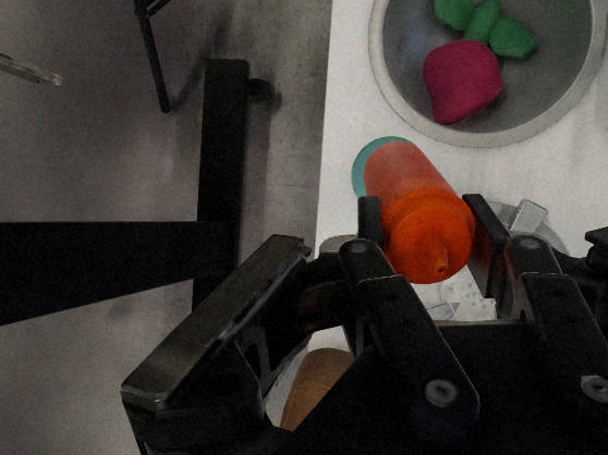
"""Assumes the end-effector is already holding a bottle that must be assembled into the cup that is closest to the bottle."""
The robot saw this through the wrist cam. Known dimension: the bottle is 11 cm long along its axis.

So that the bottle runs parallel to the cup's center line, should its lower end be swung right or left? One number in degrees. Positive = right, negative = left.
10

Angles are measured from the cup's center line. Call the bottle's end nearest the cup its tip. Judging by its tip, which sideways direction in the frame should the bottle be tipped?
Right

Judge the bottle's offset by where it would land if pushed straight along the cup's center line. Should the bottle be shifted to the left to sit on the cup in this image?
Yes

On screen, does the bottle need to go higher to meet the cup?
Yes

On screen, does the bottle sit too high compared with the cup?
No

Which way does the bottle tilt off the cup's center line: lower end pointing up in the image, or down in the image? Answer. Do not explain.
Up

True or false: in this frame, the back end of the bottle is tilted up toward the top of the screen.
False
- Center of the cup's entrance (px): [389, 175]
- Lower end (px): [396, 174]
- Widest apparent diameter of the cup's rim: 76 px
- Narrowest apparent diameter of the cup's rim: 74 px
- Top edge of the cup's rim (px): [389, 137]
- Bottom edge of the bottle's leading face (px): [394, 205]
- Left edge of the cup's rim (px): [352, 176]
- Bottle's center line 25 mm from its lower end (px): [403, 188]
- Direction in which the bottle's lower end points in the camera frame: [-0.02, -0.40, 0.92]
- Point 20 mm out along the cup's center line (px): [387, 172]

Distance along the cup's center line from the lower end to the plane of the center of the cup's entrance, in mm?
Hard to tell when looking along the axis: roughly 35 to 64 mm. A side view would help.
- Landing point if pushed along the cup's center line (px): [400, 181]
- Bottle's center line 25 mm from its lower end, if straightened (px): [393, 168]
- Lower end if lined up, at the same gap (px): [383, 167]
